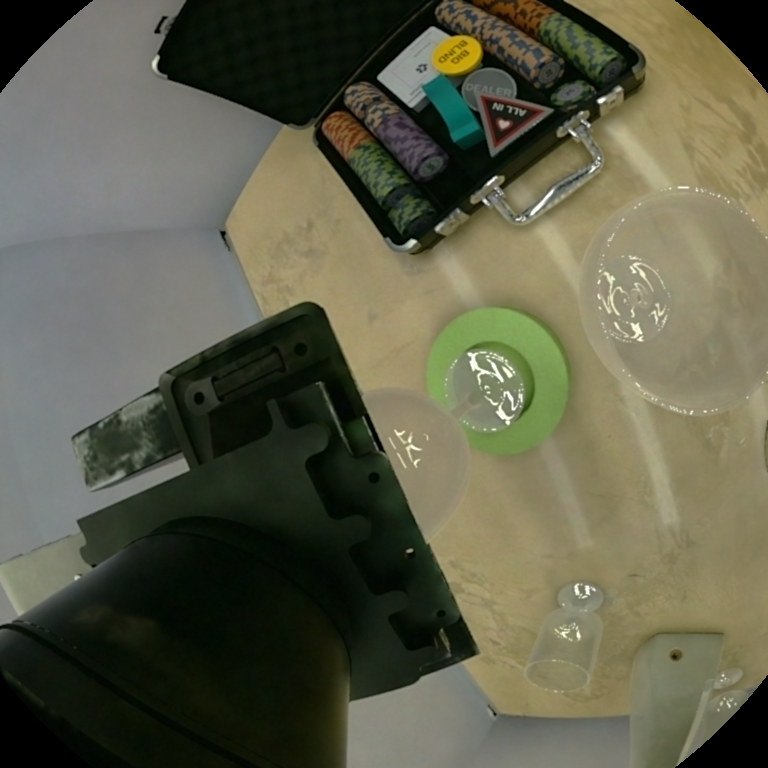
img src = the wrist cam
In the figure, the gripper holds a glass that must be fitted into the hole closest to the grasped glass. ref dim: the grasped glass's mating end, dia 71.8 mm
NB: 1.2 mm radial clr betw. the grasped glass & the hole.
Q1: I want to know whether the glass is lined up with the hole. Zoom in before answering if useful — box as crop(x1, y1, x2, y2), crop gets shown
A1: crop(360, 250, 600, 490)
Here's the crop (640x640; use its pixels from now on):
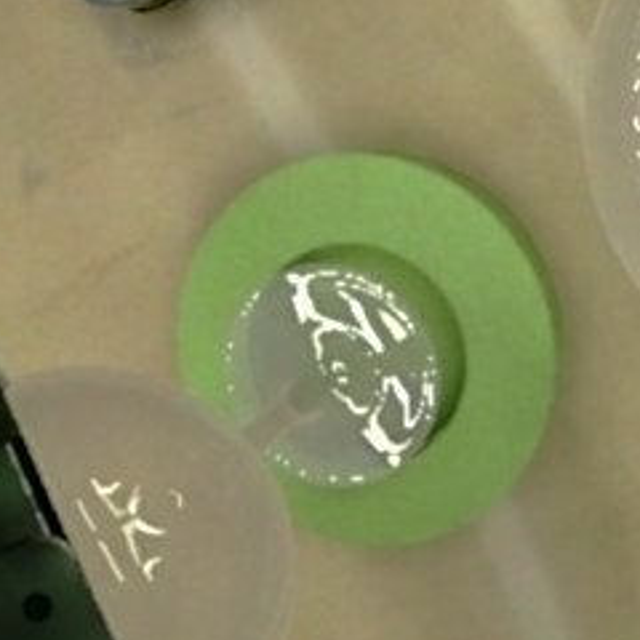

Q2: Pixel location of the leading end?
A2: (329,376)

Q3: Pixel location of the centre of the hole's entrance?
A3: (352,359)

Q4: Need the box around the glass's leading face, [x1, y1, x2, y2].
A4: [226, 262, 440, 483]

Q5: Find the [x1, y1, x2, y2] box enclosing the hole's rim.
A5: [247, 243, 466, 470]

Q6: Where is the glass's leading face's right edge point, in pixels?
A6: (439,397)

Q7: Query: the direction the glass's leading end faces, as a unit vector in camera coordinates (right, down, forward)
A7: [0.57, -0.25, 0.78]

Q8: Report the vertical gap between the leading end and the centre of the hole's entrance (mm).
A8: 7 mm

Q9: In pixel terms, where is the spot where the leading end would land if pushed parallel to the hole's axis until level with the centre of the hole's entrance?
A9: (336,370)

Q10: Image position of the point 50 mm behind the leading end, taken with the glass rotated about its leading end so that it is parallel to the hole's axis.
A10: (266,424)

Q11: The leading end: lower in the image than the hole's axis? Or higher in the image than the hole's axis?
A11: Lower

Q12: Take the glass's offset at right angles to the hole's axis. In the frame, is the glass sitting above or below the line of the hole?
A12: Below

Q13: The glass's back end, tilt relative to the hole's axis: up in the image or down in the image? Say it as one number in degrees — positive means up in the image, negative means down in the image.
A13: -1

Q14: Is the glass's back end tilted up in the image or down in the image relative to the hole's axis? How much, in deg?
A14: Down, 1 degree

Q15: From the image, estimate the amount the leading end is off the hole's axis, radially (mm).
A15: 7 mm
